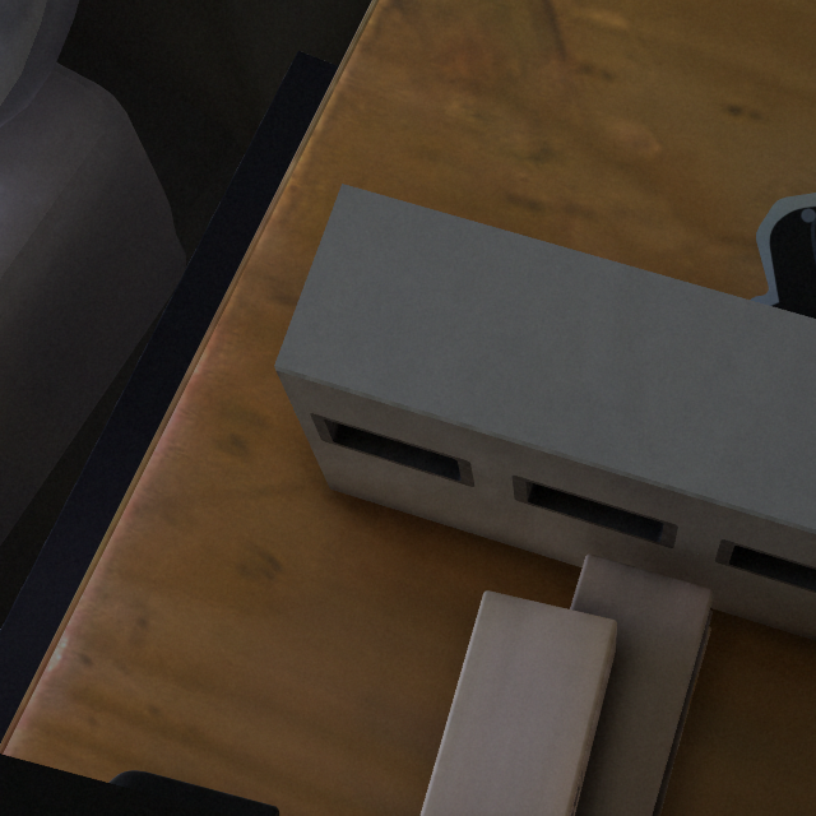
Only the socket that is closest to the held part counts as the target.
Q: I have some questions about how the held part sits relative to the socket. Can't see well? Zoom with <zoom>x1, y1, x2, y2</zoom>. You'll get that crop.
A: <zoom>240, 346, 710, 816</zoom>
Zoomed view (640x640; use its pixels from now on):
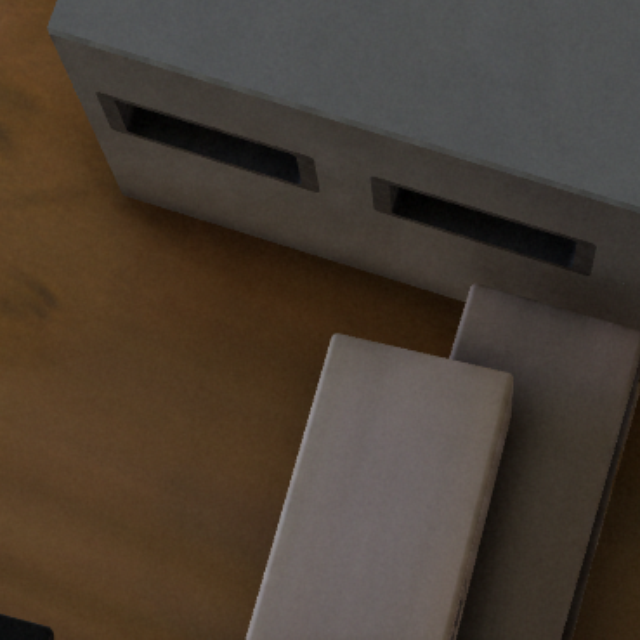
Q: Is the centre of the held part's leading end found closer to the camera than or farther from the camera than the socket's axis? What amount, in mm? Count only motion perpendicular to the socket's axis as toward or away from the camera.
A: 1 mm farther
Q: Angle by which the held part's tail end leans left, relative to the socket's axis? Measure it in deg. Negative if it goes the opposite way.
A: -2.8
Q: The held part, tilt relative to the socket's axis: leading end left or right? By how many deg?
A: 2.8 degrees left
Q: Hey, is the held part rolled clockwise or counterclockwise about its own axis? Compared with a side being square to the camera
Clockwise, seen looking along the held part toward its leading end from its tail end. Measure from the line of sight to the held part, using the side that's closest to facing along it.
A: Counterclockwise
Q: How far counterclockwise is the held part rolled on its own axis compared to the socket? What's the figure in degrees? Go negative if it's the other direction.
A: 2.7
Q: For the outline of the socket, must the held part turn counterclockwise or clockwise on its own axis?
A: Clockwise
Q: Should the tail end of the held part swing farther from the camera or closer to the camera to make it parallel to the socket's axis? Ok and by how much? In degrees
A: 12.0 degrees farther
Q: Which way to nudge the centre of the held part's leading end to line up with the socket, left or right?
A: Right
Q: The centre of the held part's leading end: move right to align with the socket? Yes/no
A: Yes
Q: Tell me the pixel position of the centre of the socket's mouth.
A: (482, 227)
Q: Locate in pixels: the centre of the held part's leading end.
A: (423, 372)
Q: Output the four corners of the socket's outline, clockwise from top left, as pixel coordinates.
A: (389, 183), (577, 241), (572, 268), (391, 213)
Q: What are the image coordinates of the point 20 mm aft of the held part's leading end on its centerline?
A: (386, 510)
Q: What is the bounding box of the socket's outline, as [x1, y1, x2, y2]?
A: [389, 183, 577, 268]
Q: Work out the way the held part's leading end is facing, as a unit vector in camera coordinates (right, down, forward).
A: [0.27, -0.85, 0.45]
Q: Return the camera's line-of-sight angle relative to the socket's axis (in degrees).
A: 76.6
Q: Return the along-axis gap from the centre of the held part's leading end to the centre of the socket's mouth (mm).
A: 21
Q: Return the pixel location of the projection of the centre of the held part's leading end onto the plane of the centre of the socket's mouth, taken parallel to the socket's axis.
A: (470, 225)
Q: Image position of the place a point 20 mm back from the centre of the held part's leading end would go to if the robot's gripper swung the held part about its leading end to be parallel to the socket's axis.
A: (377, 515)
